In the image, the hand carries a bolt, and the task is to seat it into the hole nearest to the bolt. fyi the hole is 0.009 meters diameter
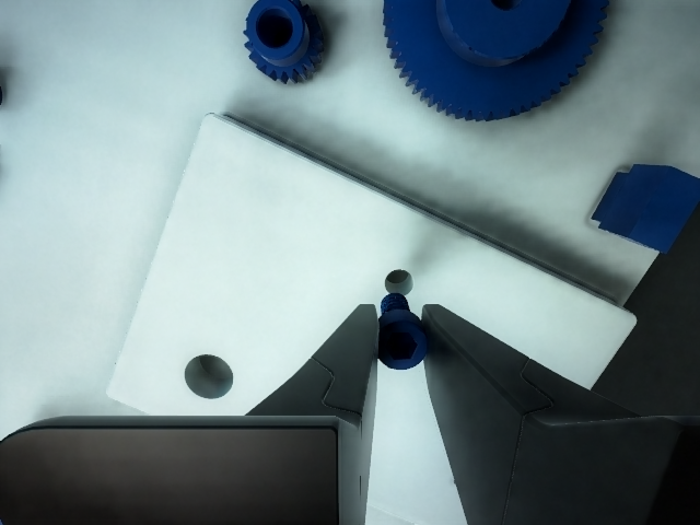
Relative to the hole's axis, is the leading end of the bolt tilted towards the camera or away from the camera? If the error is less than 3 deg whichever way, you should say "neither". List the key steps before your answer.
Leading end at [394, 305]
20 mm back along its center line: [398, 331]
If it were straight, that would be at [399, 332]
The difference has a component of 1.1 px towards the camera
At about 3.7 px/mm, that's 1.1 / 3.7 = 0.3 mm
Its back end leans asin(0.3 / 20) = 1° that way, so its leading end points away from the camera
So: neither

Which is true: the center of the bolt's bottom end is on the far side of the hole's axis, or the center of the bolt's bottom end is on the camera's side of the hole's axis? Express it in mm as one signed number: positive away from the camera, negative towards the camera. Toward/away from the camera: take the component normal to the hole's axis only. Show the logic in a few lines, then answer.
Leading end at [394, 305], hole at [399, 283]
Gap along the axis ≈ 11.5 mm
Pushed straight in, it lands at [391, 292]
Its miss has a component of 7.5 px away from the camera
Scale that way ≈ 2.97 px/mm
Offset = 7.5 / 2.97 = 2.5 mm
So: 2.5

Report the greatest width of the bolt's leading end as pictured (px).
28

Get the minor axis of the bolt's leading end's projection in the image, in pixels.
26

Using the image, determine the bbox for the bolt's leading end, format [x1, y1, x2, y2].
[380, 291, 407, 317]

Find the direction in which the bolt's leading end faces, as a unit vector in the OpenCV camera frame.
[0.04, -0.24, 0.97]

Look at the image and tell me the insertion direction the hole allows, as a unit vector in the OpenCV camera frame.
[0.03, -0.25, 0.97]

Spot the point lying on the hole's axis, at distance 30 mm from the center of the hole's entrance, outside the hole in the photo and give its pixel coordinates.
[408, 318]
